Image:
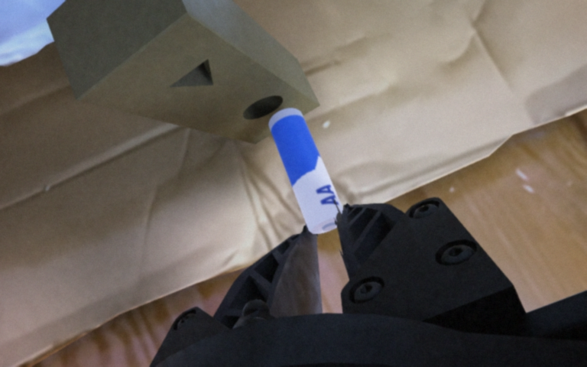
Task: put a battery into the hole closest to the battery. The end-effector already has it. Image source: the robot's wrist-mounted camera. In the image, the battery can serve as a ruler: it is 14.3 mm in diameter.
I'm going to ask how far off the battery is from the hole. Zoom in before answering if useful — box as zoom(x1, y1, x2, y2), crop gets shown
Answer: zoom(170, 10, 390, 230)
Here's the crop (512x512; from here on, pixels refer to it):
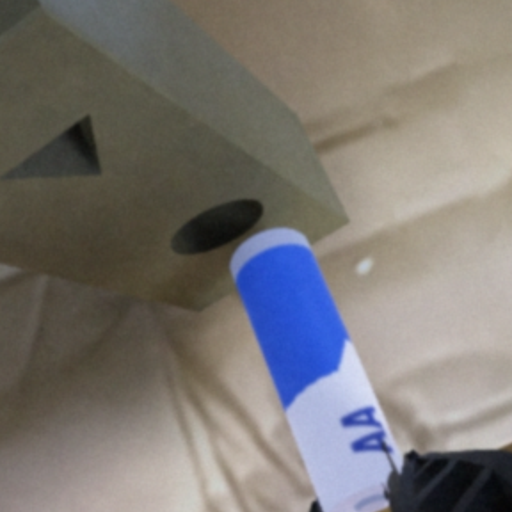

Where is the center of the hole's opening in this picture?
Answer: (217, 228)

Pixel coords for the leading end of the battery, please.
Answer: (267, 252)

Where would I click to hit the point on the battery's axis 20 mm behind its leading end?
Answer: (305, 345)

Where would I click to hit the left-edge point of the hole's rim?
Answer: (171, 249)

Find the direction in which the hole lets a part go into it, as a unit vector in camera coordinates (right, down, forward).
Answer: [-0.41, -0.89, 0.18]

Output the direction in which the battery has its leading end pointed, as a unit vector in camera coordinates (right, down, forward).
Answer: [-0.33, -0.85, 0.42]

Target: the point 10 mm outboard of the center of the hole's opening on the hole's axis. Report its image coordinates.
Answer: (240, 277)

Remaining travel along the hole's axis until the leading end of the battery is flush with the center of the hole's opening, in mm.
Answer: 8 mm

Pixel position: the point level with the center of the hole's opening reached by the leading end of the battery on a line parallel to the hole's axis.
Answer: (249, 213)

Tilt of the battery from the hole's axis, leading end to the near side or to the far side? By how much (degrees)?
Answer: 15° to the far side

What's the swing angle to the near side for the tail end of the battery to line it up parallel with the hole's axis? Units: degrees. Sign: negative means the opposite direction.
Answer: -15

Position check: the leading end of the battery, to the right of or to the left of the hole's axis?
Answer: right

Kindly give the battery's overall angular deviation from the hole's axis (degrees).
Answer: 15
